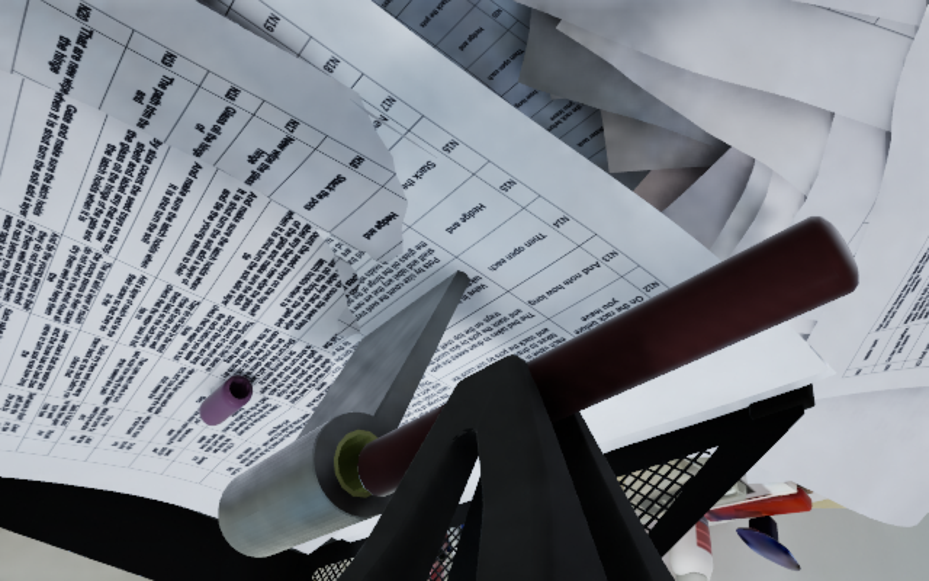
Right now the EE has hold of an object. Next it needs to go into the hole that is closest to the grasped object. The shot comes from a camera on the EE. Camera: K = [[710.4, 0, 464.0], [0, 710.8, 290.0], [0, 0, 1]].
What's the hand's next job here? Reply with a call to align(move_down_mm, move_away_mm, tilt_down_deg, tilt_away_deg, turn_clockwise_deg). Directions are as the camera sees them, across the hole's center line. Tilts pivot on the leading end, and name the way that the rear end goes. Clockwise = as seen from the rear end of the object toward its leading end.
align(-2.5, 0.6, 0, -9, 0)
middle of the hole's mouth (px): (361, 462)
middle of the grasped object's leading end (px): (373, 470)
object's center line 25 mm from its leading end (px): (457, 430)
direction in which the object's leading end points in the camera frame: [-0.70, 0.44, 0.56]
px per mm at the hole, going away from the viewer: 4.1
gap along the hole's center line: 3.9 mm
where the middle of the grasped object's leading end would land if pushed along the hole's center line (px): (364, 475)
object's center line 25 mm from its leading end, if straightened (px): (444, 438)
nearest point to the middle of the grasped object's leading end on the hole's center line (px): (371, 458)
